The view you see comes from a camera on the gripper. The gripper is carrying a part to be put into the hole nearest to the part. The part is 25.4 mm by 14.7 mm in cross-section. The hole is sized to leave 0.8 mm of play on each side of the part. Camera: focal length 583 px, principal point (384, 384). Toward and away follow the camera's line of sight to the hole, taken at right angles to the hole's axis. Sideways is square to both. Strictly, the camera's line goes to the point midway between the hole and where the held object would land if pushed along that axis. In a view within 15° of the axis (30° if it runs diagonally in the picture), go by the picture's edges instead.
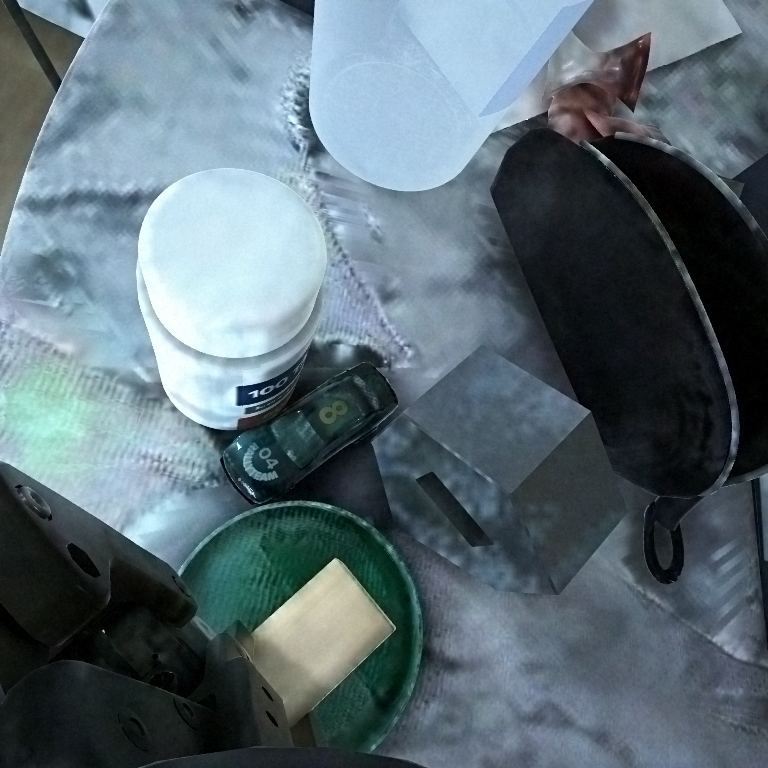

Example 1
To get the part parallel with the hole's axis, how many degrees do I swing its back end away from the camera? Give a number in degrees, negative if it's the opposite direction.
-11
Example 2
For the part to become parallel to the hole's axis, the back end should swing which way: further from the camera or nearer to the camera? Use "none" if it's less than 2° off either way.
nearer
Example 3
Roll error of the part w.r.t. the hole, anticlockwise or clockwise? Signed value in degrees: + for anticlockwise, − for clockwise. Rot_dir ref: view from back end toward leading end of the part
15
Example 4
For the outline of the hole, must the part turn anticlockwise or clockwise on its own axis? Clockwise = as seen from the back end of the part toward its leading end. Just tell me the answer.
clockwise
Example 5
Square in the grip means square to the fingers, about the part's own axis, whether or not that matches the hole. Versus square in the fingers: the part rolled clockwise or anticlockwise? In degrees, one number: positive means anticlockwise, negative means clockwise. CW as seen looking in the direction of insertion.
19
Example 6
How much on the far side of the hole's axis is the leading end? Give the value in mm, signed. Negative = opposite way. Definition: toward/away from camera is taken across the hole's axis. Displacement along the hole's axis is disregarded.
10.5
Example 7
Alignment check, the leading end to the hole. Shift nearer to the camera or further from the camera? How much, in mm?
10.5 mm nearer
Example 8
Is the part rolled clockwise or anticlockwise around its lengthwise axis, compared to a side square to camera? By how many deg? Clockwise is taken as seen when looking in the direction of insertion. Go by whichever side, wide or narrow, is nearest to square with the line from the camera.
5° anticlockwise
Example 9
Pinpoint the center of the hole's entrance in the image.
(453, 510)
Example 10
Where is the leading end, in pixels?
(366, 593)
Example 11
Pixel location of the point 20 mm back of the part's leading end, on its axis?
(313, 642)
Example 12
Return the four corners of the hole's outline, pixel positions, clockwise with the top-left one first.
(415, 479), (432, 471), (495, 544), (472, 547)
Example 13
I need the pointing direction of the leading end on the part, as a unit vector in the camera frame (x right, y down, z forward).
[0.75, -0.63, 0.20]
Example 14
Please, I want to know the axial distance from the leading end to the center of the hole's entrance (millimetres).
32.9
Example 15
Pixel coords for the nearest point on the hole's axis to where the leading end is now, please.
(372, 590)
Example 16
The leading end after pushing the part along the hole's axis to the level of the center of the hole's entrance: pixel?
(443, 517)
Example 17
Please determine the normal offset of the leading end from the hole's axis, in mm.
10.5
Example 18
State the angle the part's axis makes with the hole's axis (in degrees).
11
